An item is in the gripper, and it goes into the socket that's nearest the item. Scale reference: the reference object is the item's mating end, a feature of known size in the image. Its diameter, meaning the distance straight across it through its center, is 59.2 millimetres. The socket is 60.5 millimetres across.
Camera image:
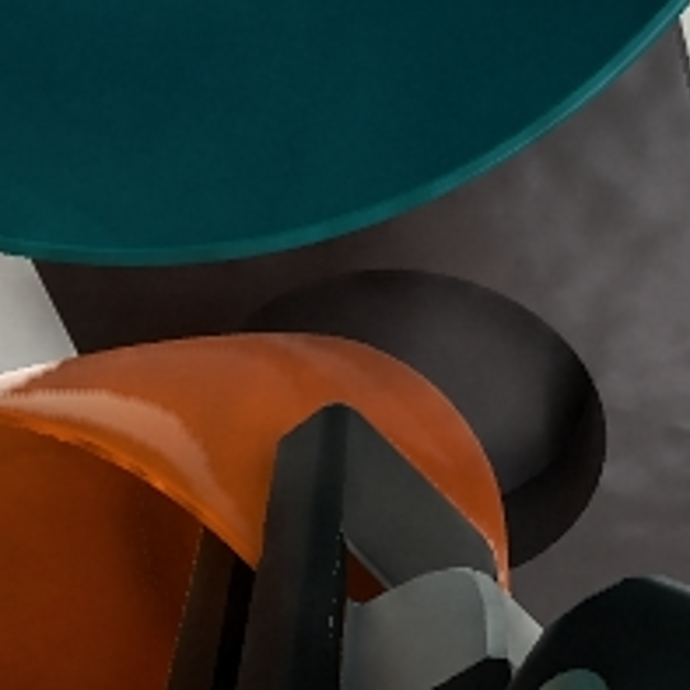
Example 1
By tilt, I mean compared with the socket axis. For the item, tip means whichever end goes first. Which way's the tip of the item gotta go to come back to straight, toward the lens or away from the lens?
Toward
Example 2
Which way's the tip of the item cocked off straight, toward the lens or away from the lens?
Away
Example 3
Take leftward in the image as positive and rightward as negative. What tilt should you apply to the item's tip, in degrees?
18°
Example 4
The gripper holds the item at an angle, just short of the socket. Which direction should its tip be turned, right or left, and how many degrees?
Left, 18 degrees
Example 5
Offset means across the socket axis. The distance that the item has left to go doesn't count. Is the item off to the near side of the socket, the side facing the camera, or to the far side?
far
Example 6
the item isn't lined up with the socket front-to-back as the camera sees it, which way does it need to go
forward, toward the camera
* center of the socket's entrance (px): (396, 440)
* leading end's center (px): (329, 507)
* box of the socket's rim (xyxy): [197, 268, 606, 589]
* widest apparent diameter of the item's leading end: 373 px
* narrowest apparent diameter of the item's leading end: 310 px
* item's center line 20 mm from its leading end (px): (274, 564)
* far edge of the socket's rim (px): (385, 588)
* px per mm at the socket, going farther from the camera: 5.3
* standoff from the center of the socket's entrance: 11 mm
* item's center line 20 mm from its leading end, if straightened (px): (319, 618)
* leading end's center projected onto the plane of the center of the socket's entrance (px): (334, 456)
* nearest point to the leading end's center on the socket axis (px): (395, 492)
